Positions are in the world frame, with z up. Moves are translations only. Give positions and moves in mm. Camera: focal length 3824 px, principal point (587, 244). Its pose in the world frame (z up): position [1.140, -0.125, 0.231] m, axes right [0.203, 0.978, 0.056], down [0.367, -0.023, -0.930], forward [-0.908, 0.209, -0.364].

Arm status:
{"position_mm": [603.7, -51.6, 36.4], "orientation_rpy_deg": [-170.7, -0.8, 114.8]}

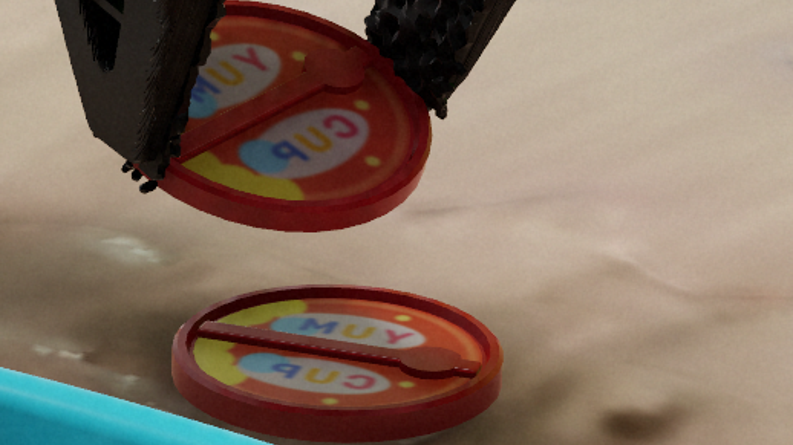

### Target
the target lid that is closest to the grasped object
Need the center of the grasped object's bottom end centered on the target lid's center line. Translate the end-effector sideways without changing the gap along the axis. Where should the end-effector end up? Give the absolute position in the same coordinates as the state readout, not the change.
[615.6, -41.1, 36.4]
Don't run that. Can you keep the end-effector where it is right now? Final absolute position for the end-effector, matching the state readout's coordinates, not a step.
[603.7, -51.6, 36.4]
